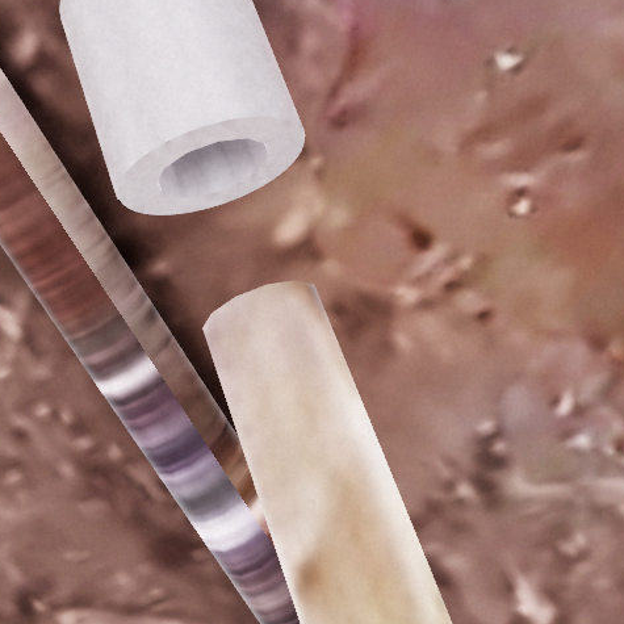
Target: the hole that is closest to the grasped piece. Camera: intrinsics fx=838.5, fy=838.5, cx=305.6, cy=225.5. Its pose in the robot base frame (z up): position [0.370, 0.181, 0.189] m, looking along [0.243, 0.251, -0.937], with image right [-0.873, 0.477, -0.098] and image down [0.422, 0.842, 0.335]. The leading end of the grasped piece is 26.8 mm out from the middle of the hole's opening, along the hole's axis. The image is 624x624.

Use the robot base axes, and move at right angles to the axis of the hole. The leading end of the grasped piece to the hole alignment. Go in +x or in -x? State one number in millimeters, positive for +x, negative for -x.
1.2
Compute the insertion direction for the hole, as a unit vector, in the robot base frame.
[0.00, -0.83, -0.55]
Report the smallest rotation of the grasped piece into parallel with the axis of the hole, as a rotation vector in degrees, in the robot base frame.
[-7, 2, -3]
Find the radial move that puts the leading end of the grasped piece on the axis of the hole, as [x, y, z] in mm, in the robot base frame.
[1.2, 2.5, -3.8]
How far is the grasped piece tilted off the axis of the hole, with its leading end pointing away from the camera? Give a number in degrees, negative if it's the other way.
8
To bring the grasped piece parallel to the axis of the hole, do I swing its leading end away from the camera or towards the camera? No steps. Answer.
Towards
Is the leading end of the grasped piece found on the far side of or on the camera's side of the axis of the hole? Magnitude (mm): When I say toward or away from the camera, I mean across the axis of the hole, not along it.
Camera's side, 4.7 mm
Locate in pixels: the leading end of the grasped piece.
(261, 311)
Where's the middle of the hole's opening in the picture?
(213, 169)
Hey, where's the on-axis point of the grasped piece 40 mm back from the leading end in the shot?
(359, 578)
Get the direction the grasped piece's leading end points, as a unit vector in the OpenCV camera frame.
[-0.35, -0.83, 0.44]
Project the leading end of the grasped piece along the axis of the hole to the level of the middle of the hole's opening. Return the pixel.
(207, 159)
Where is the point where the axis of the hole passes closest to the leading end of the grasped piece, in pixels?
(266, 317)
